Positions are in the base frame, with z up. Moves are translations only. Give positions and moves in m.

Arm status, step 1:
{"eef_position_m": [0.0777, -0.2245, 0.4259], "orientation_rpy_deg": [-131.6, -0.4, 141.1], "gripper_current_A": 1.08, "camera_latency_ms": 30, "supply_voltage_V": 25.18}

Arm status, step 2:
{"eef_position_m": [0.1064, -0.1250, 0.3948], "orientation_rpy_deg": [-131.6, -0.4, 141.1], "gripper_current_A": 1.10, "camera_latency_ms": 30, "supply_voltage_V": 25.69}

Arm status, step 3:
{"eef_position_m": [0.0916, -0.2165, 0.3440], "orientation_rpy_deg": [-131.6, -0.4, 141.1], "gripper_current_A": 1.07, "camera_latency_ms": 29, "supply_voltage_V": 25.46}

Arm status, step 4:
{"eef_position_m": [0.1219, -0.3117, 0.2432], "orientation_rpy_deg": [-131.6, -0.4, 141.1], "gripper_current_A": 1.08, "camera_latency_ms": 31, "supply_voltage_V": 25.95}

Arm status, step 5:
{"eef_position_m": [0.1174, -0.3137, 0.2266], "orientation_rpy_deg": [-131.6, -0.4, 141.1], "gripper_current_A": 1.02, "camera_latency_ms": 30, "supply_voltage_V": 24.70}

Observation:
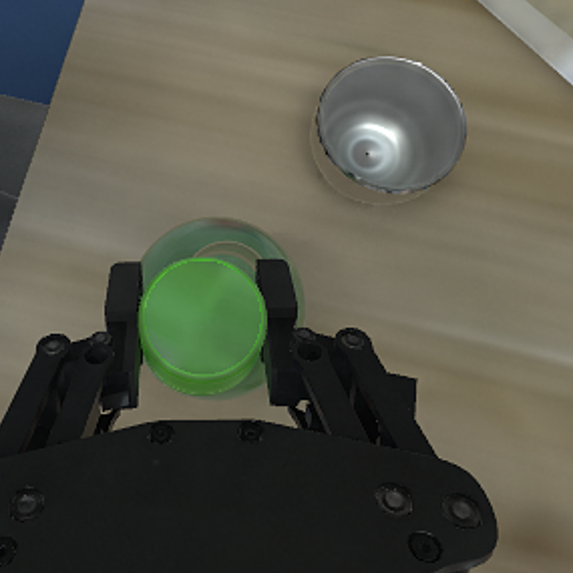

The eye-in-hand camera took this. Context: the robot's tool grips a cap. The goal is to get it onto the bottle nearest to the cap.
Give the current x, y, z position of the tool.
[0.1174, -0.3137, 0.2266]
